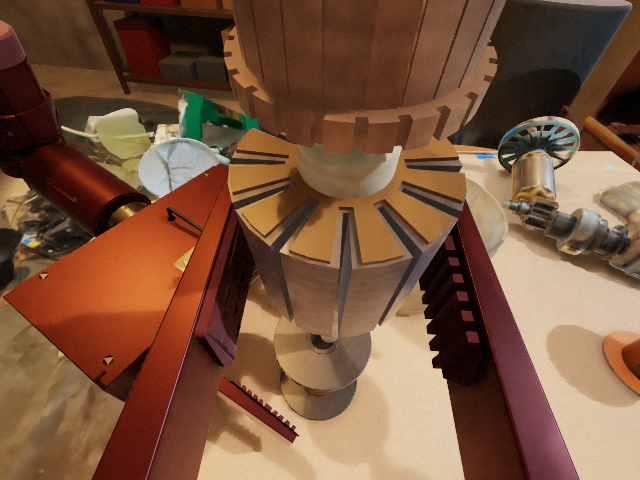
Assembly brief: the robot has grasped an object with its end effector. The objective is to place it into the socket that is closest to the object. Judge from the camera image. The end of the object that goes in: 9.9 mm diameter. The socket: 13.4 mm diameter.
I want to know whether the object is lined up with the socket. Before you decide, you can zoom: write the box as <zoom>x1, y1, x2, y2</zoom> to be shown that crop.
<zoom>270, 280, 370, 380</zoom>
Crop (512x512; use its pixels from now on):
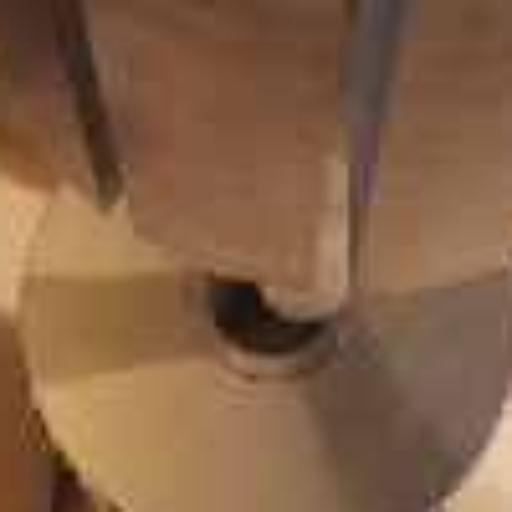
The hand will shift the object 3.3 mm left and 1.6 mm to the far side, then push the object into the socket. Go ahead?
No. Tilt the object's top 11° to the far side, pivoting on its leading end. Then make that move, and guide it straight in.
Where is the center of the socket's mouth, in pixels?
(270, 294)
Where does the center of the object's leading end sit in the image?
(303, 275)
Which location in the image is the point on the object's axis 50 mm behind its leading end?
(321, 96)
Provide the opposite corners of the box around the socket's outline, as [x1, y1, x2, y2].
[208, 236, 333, 355]
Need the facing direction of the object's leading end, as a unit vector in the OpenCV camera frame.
[0.00, 0.54, 0.84]
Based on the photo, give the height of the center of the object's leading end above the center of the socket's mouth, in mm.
8.9 mm
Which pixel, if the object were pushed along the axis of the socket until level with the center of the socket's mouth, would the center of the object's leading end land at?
(298, 312)
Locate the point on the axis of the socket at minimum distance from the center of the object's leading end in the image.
(274, 256)
